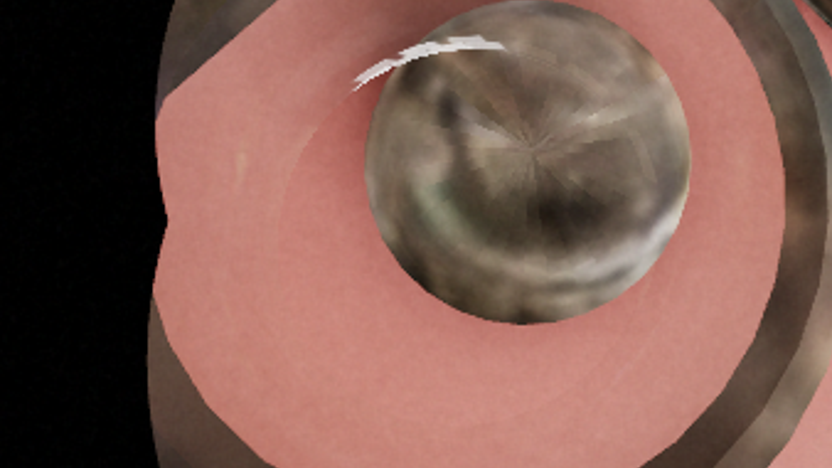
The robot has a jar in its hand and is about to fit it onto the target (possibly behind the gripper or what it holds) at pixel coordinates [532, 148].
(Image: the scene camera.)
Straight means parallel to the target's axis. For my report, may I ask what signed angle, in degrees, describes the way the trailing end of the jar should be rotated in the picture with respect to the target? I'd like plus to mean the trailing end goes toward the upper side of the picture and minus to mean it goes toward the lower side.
-7°
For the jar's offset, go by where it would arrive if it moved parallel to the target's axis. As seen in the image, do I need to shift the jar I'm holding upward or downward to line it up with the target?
upward
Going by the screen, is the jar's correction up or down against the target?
The correction is up on the screen.
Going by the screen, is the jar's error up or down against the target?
The error is down on the screen.
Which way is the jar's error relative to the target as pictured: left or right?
Left
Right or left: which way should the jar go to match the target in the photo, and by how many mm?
Right, 9.6 mm
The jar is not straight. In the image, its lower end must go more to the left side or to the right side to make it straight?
right
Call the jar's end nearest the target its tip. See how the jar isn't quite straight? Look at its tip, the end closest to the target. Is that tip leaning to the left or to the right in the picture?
Left
